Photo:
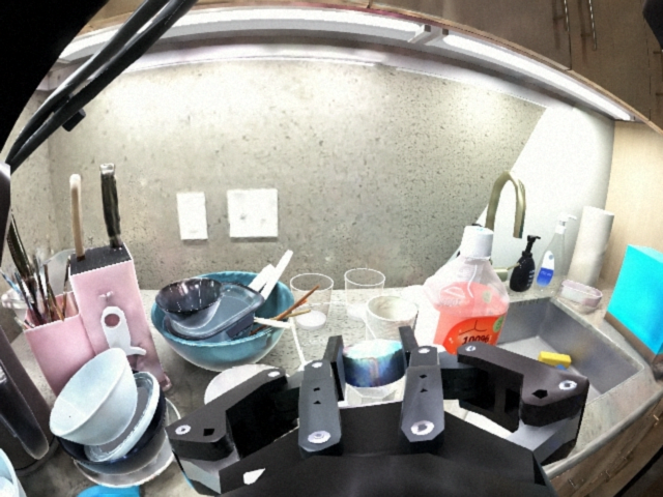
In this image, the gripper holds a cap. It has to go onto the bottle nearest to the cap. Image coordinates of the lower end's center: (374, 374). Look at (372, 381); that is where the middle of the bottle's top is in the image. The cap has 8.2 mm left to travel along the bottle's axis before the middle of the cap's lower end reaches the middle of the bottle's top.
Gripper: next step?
Tilt the cap's rear end 14 deg right and 20 deg toward the camera, pivoting on its lower end. Shift the cap 3 mm away from the camera. Then slide it straight on.
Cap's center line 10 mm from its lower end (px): (372, 357)
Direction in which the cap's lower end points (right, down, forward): [0.14, 0.99, -0.04]
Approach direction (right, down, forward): [-0.04, 0.94, 0.33]
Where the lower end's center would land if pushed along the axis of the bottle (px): (372, 385)
